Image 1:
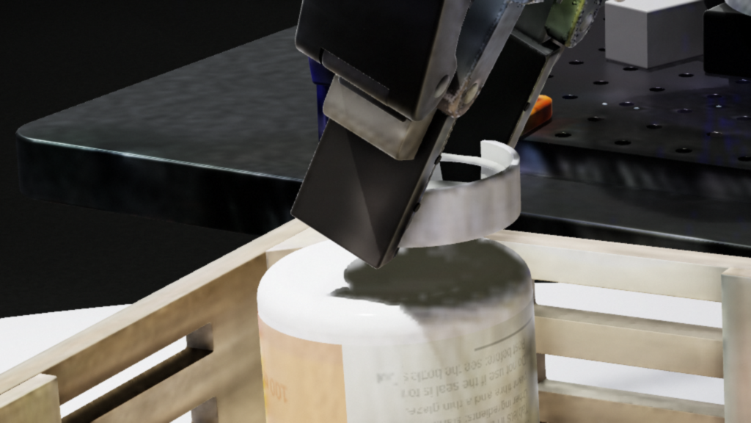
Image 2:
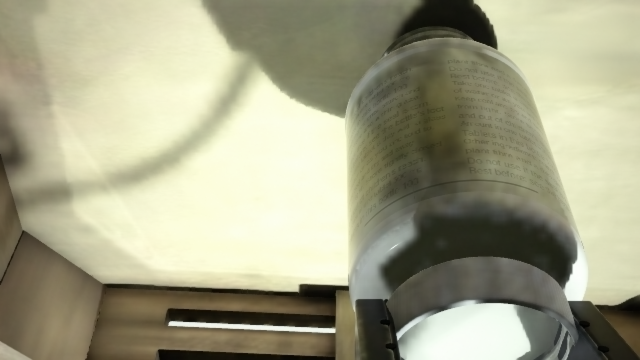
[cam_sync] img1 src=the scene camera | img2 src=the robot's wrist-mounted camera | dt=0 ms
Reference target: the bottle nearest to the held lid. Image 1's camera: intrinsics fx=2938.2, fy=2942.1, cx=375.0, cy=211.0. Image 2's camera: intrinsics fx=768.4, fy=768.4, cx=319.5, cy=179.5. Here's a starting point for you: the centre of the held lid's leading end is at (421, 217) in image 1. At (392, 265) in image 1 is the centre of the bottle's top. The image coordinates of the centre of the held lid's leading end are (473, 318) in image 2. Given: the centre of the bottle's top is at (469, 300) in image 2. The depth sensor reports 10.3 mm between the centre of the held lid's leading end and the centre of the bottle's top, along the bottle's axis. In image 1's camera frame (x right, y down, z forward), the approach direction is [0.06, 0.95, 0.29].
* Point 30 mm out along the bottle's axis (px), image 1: (383, 121)
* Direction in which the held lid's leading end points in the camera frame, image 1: [0.07, 0.95, 0.29]
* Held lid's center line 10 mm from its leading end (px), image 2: (480, 357)
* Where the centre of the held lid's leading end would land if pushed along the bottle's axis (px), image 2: (467, 281)
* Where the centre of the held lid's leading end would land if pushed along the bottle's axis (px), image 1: (424, 267)

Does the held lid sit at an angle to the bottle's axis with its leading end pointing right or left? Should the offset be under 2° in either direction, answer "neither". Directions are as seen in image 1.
neither

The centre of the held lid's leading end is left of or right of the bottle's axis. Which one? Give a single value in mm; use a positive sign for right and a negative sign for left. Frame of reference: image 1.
6.4

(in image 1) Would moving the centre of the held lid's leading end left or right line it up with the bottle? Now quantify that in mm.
Left, 6.4 mm

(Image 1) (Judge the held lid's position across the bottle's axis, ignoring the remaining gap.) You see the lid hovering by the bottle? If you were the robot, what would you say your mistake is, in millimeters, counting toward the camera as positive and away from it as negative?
+2.1 mm
